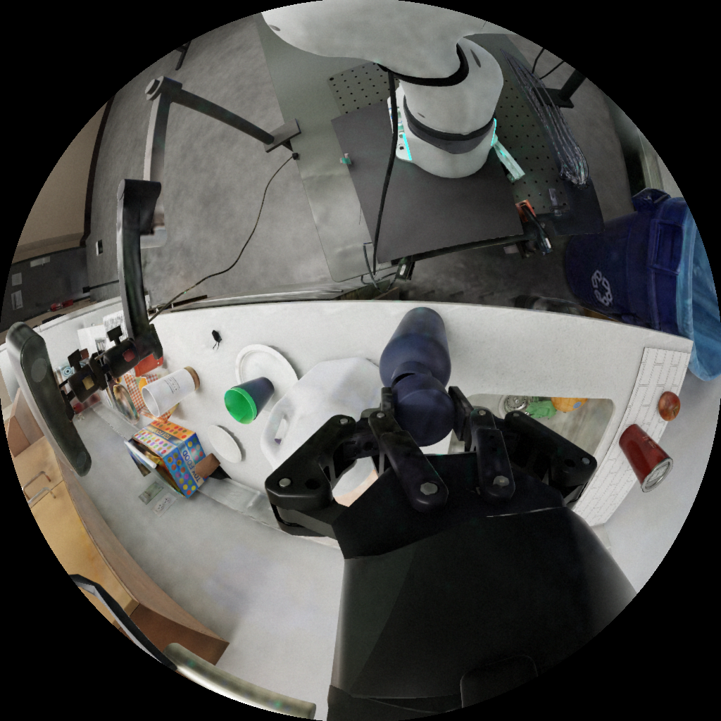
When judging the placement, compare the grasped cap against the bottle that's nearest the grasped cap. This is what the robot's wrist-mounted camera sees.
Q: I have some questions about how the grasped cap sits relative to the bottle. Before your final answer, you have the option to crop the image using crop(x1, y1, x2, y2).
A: crop(340, 330, 470, 460)
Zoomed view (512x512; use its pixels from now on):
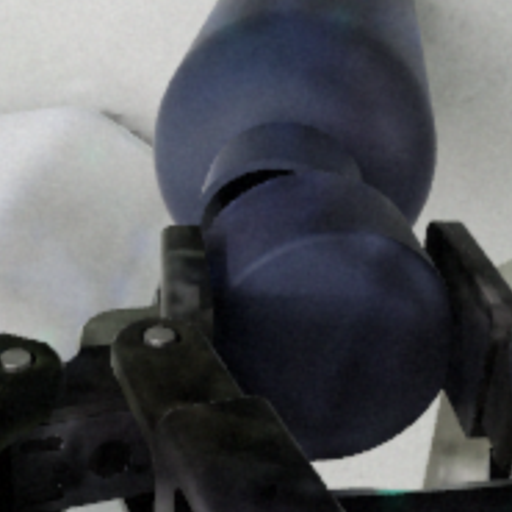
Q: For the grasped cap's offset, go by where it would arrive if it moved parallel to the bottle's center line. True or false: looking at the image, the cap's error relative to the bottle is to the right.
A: True
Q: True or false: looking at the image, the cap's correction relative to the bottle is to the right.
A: False
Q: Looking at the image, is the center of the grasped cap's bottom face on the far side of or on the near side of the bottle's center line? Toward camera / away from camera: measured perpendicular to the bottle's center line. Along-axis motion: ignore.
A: Near side
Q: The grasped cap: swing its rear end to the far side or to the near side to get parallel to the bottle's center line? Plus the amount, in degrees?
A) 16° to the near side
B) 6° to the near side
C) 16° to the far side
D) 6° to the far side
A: D
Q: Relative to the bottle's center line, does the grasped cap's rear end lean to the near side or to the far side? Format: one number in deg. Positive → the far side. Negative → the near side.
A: -6
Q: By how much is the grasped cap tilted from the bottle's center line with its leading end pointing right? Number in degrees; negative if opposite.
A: -12
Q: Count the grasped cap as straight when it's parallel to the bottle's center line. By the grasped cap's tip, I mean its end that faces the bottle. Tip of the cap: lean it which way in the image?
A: Right
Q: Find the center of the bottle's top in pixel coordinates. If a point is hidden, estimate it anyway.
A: (275,240)
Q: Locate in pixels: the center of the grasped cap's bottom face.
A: (305,279)
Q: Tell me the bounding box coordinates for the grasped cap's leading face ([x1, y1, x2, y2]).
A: [190, 170, 417, 378]
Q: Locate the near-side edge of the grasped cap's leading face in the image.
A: (323,170)
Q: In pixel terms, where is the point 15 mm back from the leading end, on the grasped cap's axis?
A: (318,319)
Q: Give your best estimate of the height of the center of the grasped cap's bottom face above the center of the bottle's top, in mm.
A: 25.0
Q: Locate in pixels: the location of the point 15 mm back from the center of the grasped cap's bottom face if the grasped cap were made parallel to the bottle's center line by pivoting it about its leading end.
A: (298,324)
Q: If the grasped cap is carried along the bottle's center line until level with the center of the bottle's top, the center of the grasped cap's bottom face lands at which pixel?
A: (314,218)
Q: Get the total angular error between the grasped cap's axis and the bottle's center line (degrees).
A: 14
